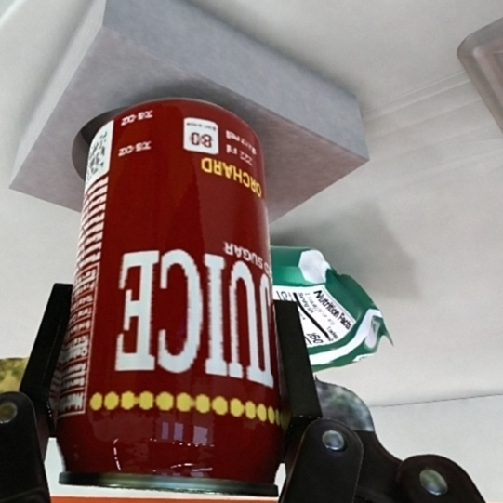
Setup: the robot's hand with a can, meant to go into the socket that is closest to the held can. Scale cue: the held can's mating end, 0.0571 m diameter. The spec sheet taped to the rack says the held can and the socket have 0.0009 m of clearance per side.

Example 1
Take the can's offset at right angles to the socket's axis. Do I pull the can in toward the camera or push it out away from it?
Push it out away from the camera, 13.9 mm.
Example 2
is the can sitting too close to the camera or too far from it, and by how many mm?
too close to the camera, 13.9 mm
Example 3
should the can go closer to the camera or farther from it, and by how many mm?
farther from the camera, 13.9 mm
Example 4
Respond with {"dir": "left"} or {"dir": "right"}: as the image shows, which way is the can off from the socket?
{"dir": "right"}
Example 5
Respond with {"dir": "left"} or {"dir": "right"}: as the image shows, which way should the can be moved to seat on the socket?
{"dir": "left"}
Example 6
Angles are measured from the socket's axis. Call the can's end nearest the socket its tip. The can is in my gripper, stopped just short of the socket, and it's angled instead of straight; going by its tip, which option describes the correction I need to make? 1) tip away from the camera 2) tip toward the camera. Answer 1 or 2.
1
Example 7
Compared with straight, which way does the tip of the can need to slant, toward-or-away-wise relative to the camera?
Away from the camera
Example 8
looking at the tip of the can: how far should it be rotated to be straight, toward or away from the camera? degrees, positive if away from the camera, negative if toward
+3.1°
